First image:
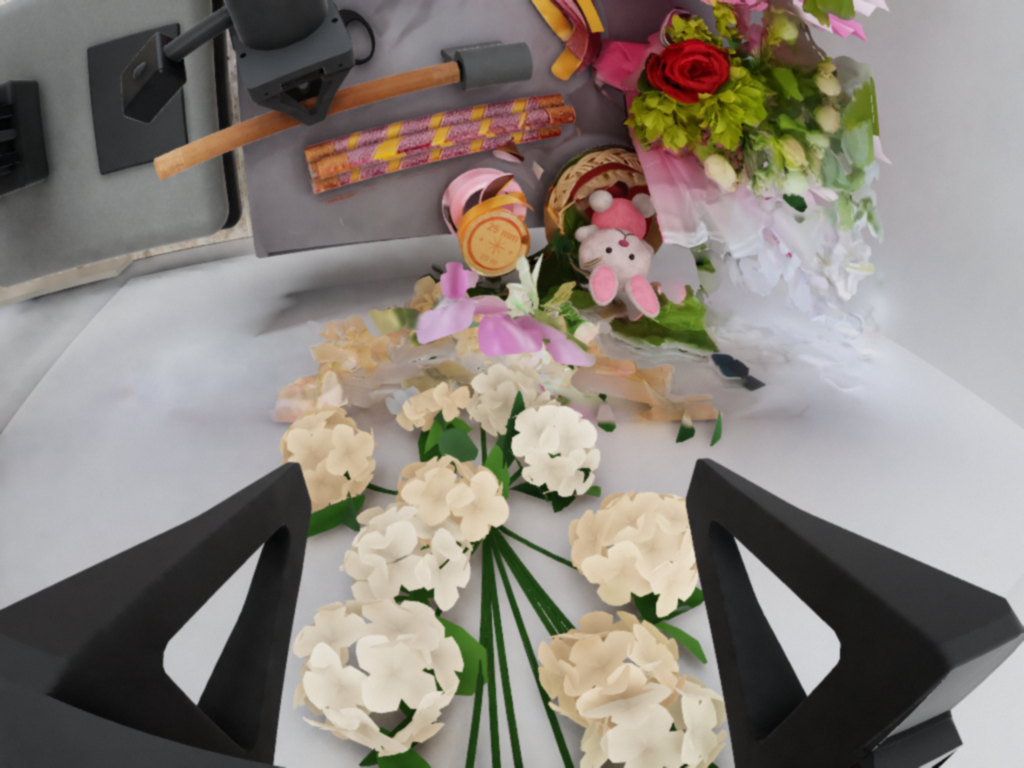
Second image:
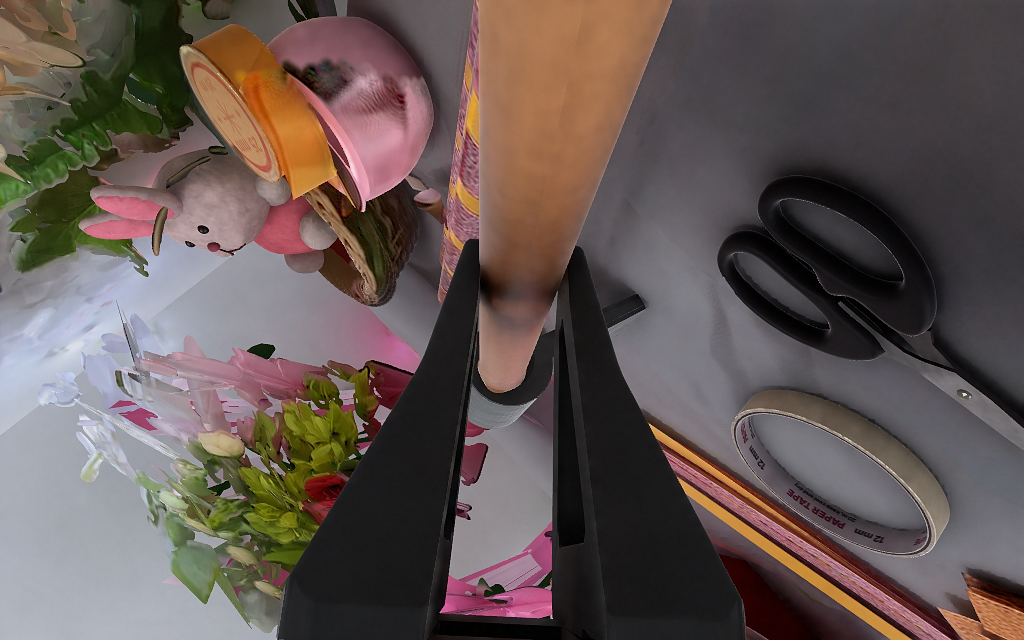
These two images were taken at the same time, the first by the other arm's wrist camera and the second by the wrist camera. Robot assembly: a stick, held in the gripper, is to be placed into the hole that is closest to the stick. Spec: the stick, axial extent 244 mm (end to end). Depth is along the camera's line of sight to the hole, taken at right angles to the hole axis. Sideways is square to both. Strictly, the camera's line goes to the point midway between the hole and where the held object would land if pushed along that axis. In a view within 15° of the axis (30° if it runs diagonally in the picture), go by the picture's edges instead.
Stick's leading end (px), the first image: x=456, y=71
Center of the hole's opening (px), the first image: x=460, y=70
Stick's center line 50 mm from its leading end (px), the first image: x=397, y=84
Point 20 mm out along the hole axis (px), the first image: x=436, y=75
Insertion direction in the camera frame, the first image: [0.93, -0.30, 0.19]
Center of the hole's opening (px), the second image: x=509, y=362
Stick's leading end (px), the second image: x=502, y=368
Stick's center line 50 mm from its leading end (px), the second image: x=507, y=341
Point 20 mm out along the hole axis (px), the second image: x=518, y=348
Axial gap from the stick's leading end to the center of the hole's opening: 4.2 mm
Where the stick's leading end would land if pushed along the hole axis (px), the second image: x=500, y=371
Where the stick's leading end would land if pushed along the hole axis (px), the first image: x=461, y=70
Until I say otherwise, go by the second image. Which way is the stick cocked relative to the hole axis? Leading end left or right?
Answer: Right
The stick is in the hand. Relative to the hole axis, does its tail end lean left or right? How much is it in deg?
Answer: Left, 3 degrees
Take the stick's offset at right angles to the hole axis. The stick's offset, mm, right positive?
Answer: -1.2 mm
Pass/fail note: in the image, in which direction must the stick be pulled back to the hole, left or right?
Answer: Right
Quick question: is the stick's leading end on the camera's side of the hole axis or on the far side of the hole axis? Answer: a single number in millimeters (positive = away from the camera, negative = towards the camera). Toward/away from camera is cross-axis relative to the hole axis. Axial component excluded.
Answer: -5.2
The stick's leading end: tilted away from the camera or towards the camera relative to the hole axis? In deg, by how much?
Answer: Away, 7 degrees
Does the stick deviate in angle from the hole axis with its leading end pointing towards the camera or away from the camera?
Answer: Away
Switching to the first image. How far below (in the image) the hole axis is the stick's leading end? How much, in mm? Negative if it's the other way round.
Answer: -0.1
